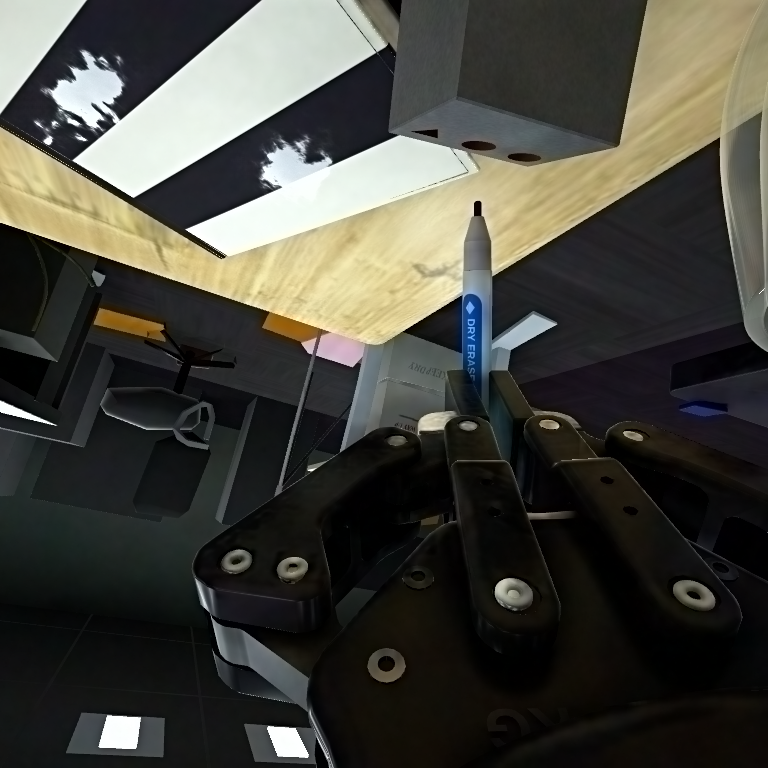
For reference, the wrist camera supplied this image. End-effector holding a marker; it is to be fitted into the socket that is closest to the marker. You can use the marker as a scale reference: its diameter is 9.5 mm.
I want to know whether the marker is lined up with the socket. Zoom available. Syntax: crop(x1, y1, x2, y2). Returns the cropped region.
crop(330, 90, 580, 340)
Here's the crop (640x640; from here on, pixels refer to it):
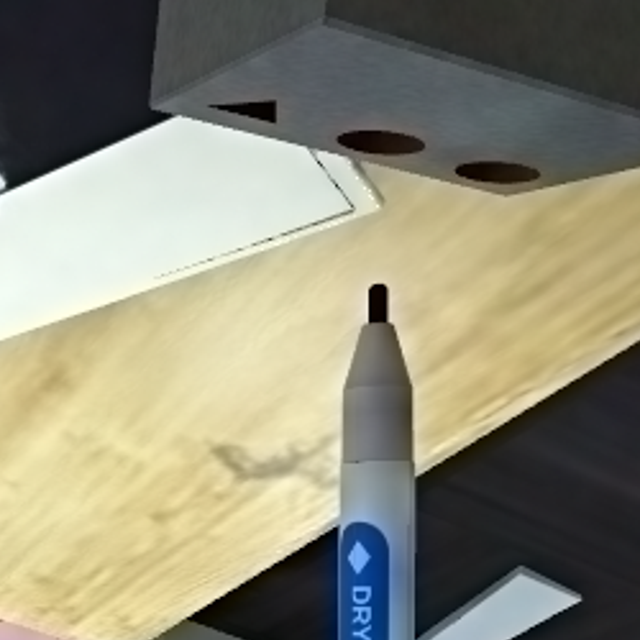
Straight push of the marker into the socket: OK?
No. Tilt the marker's rear end 8° left and 4° to the far side, pivoting on its leading end. Move the marker 2.1 mm left and 2.3 mm to the near side. Then push it straight in.
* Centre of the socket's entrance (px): (380, 143)
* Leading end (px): (378, 283)
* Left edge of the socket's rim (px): (336, 139)
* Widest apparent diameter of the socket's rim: 89 px
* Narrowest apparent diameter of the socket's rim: 24 px
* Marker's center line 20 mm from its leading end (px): (377, 447)
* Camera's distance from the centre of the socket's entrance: 17.4 cm
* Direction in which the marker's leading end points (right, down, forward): [-0.02, -0.99, -0.12]
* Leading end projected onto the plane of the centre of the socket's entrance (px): (397, 149)
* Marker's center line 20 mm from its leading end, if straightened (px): (354, 447)
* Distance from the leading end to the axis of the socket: 3.1 mm
